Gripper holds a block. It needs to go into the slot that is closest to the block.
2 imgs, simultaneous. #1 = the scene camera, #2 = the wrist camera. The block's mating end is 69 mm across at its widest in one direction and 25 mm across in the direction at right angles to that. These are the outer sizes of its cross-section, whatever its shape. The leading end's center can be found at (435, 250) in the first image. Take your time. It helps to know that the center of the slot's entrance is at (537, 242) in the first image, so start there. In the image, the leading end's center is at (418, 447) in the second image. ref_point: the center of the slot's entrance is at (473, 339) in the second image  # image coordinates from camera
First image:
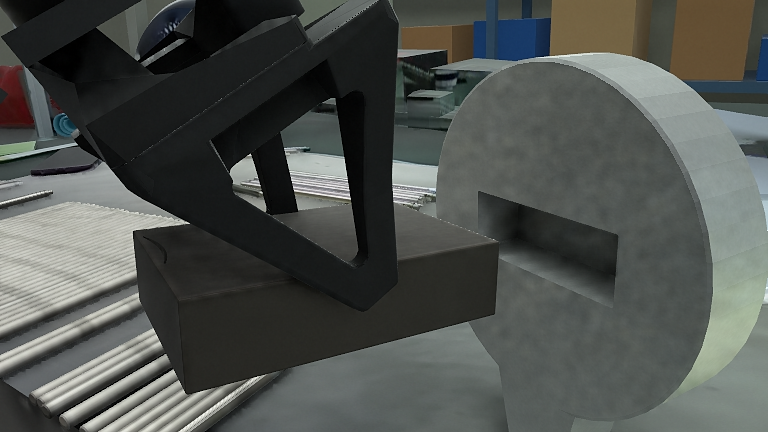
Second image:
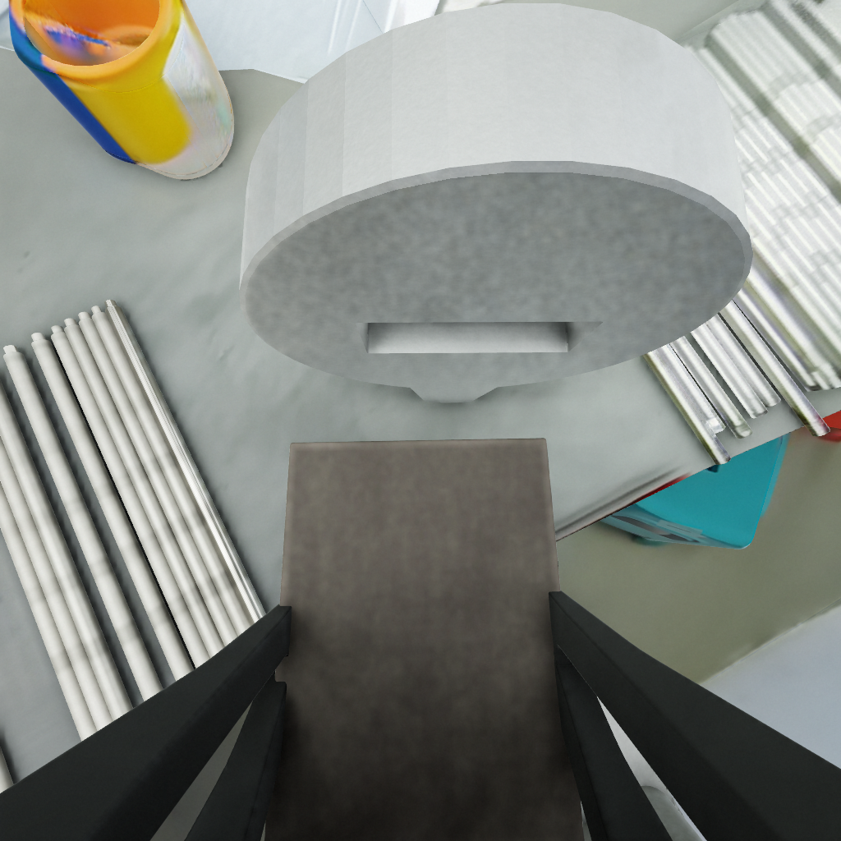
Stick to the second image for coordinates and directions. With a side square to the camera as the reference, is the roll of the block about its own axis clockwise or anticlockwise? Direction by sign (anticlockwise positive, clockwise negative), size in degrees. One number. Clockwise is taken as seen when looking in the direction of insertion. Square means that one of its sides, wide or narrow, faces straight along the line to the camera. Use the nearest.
+1

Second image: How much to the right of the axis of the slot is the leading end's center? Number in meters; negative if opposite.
-0.0174

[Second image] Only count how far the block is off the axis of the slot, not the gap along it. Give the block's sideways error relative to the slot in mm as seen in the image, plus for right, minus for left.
-17.4 mm

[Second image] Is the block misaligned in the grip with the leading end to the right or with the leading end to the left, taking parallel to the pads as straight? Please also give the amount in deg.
0 deg

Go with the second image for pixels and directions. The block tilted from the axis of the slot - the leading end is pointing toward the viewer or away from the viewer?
away
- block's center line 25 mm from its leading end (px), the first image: (376, 260)
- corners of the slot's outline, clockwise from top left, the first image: (478, 190), (618, 234), (613, 308), (478, 248)
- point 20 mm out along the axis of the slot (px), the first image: (495, 254)
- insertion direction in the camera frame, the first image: [0.86, -0.19, 0.47]
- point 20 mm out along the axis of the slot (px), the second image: (475, 401)
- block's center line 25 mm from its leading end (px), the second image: (419, 534)
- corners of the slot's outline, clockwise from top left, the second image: (355, 322), (603, 321), (568, 352), (367, 353)
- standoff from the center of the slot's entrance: 0.0338 m
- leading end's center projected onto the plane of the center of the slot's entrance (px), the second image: (417, 339)
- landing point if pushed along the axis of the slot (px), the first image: (506, 231)
